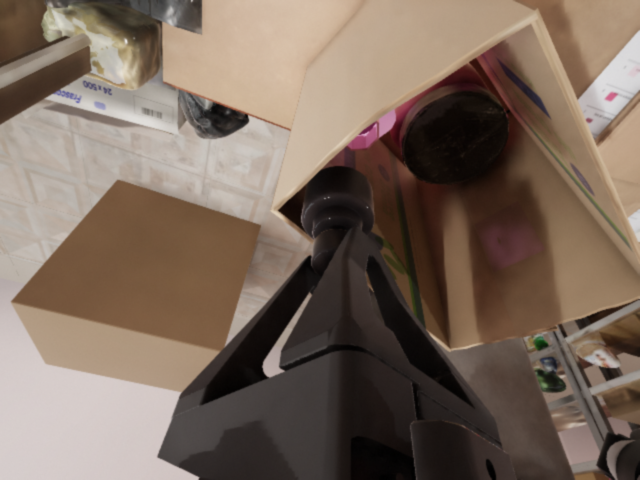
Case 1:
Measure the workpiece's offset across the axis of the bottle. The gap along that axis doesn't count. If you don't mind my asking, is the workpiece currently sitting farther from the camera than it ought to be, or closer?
closer

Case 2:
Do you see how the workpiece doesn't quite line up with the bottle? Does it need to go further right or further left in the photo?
It needs to go further right.

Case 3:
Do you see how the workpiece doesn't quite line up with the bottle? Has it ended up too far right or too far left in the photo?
It's ended up too far left.

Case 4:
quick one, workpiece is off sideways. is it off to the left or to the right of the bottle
to the left
